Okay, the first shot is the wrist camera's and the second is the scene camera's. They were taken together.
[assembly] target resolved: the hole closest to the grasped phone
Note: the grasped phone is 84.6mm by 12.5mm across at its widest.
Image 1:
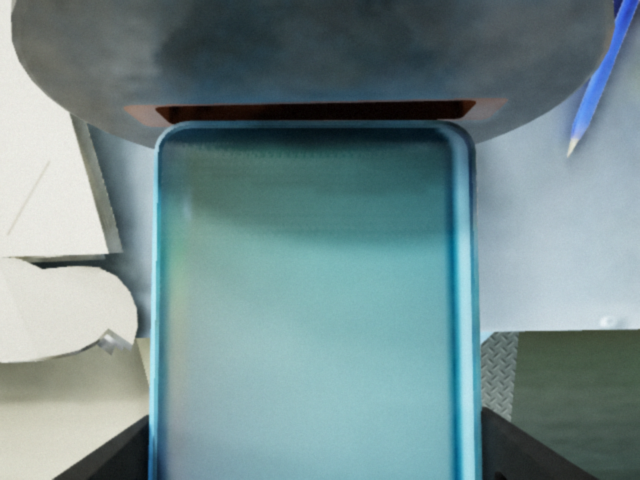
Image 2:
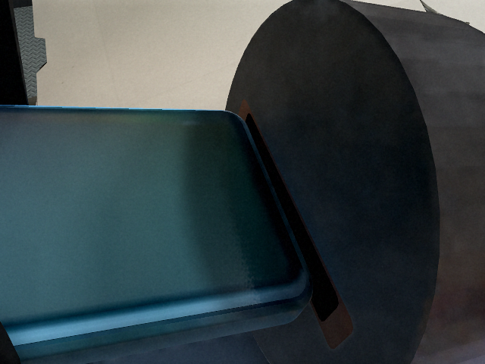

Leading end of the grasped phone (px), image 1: [315, 125]
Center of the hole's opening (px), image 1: [315, 113]
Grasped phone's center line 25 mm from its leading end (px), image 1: [315, 216]
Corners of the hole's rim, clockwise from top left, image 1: [151, 106], [479, 99], [461, 119], [171, 124]
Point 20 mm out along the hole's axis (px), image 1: [317, 184]
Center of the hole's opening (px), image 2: [279, 201]
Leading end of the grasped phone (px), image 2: [270, 198]
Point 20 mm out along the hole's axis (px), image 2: [227, 205]
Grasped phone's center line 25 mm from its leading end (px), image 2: [202, 203]
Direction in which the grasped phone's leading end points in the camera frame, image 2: [0.93, -0.04, 0.37]
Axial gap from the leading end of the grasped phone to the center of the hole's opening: 4.1 mm
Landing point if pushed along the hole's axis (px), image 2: [281, 197]
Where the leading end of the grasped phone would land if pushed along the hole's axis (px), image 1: [315, 110]
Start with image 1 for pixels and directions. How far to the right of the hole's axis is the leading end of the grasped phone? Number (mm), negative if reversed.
-0.1
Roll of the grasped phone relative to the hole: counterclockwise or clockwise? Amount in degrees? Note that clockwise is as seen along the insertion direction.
0 degrees
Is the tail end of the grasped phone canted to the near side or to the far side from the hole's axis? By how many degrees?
Far side, 1 degree
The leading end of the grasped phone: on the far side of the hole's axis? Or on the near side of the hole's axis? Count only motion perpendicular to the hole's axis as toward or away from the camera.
Near side
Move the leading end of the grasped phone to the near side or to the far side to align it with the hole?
Far side
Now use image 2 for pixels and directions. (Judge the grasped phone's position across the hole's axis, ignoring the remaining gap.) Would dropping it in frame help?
Yes
